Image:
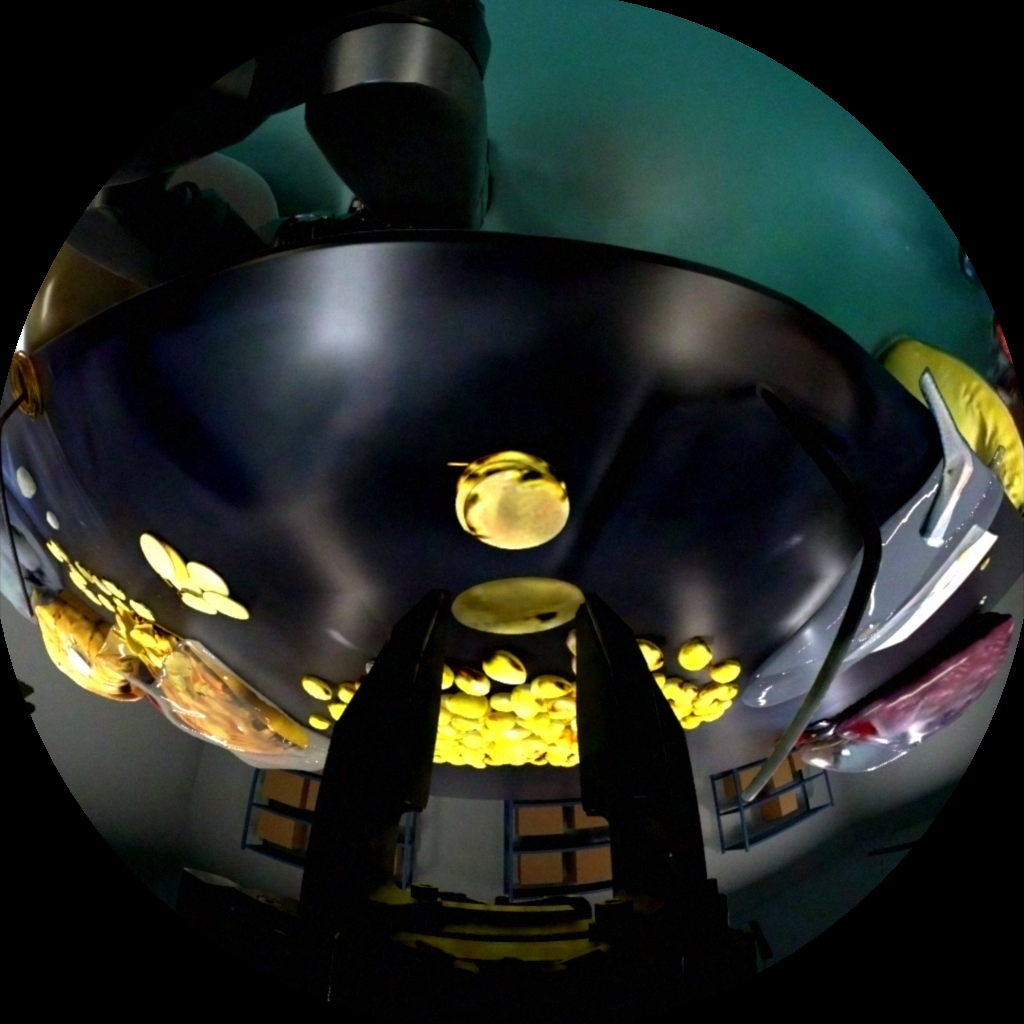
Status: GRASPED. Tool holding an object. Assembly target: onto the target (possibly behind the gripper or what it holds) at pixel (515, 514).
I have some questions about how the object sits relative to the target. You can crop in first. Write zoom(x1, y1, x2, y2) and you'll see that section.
zoom(440, 420, 700, 680)
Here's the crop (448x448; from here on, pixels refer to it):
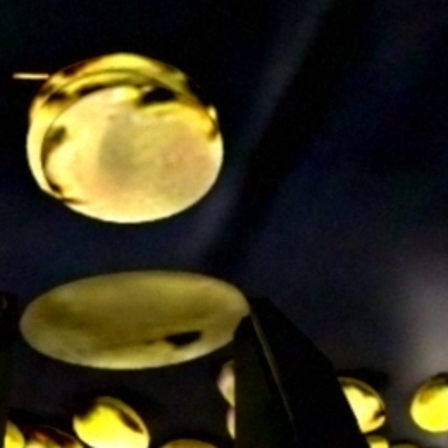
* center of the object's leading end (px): (134, 314)
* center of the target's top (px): (130, 163)
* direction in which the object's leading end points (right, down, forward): [-0.06, -0.80, 0.60]
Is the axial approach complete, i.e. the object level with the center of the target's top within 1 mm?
no
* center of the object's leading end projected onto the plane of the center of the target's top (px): (132, 162)
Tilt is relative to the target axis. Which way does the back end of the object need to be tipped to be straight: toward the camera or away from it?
The back end needs to be tipped toward the camera.
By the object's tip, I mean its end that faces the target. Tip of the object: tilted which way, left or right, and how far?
3° to the left
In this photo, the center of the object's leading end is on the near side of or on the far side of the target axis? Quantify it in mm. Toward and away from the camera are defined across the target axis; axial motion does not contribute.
0.4 mm to the near side
